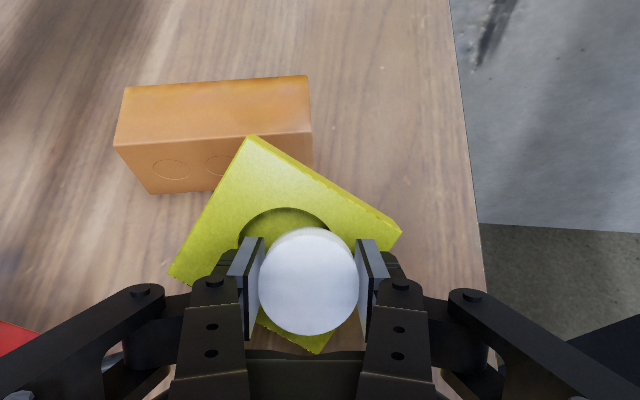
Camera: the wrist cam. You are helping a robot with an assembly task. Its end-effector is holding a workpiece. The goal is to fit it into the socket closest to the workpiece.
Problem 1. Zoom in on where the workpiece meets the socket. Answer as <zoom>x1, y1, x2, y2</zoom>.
<zoom>190, 100, 490, 400</zoom>
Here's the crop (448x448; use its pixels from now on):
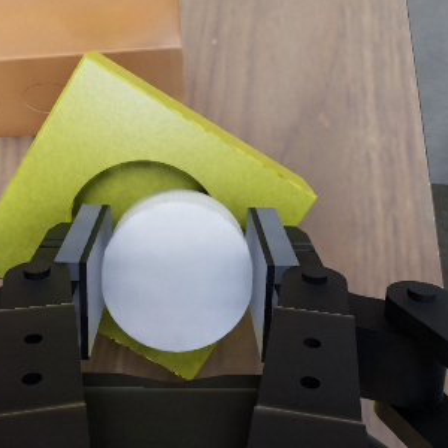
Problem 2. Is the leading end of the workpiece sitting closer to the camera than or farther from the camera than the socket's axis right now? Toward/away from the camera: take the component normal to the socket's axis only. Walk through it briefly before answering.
Leading end at (178, 256), socket at (143, 237)
Gap along the axis ≈ 4.0 mm
Pushed straight in, it lands at (178, 251)
Its miss has a component of 12.1 px farther from the camera
Scale that way ≈ 3.49 px/mm
Offset = 12.1 / 3.49 = 3.5 mm
=> farther
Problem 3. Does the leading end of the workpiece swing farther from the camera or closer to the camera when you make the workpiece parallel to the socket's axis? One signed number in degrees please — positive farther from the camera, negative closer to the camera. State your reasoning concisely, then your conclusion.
Leading end at (178, 256)
10 mm back along its center line: (177, 267)
If it were straight, that would be at (178, 271)
The difference has a component of 3.9 px closer to the camera
At about 3.76 px/mm, that's 3.9 / 3.76 = 1.0 mm
Its rear end leans asin(1.0 / 10) = 6° that way, so its leading end points farther from the camera
=> -6
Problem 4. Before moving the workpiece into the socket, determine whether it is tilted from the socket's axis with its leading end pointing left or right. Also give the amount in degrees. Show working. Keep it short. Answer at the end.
Leading end at (178, 256)
10 mm back along its center line: (177, 267)
If it were straight, that would be at (178, 271)
The difference has a component of 0.9 px left
At about 4.01 px/mm, that's 0.9 / 4.01 = 0.2 mm
Its rear end leans asin(0.2 / 10) = 1° that way, so its leading end points right
=> right, 1°
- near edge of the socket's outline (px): (148, 160)
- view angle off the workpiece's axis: 16°
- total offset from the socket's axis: 10.1 mm
